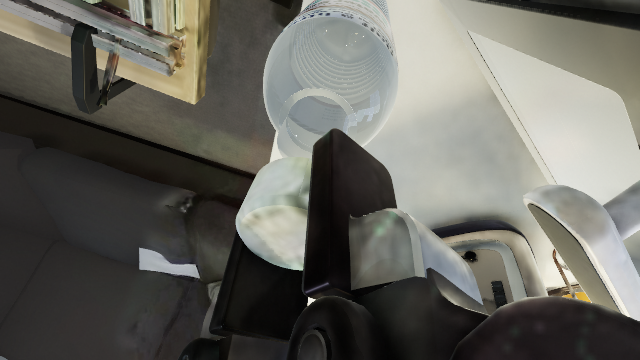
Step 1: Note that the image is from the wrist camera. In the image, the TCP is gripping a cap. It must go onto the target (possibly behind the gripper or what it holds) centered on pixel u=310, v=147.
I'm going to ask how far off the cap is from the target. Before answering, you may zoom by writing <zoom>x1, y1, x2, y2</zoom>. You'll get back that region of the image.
<zoom>230, 80, 430, 280</zoom>
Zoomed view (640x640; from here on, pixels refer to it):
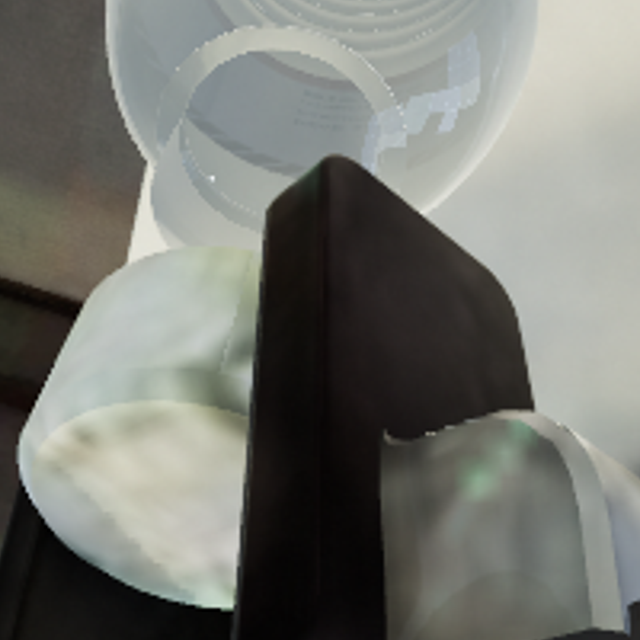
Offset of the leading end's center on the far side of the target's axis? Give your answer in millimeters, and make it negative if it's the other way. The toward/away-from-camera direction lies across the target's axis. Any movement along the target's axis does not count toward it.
-2.7
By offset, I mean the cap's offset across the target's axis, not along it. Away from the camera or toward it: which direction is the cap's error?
Toward the camera.
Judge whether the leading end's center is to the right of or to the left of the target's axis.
right
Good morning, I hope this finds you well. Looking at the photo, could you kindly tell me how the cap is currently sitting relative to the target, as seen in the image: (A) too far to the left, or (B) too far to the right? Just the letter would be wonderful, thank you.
B
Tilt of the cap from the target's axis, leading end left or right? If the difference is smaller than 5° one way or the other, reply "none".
none
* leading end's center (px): [234, 377]
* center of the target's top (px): [258, 215]
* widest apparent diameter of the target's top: 227 px
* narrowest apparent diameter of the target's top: 182 px
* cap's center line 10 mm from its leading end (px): [209, 473]
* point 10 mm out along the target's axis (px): [240, 273]
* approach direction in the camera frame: [0.16, -0.66, 0.73]
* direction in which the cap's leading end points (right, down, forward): [0.14, -0.66, 0.74]
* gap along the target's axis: 26.0 mm
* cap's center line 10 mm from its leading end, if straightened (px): [207, 473]
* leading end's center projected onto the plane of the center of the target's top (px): [285, 201]
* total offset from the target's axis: 3.5 mm
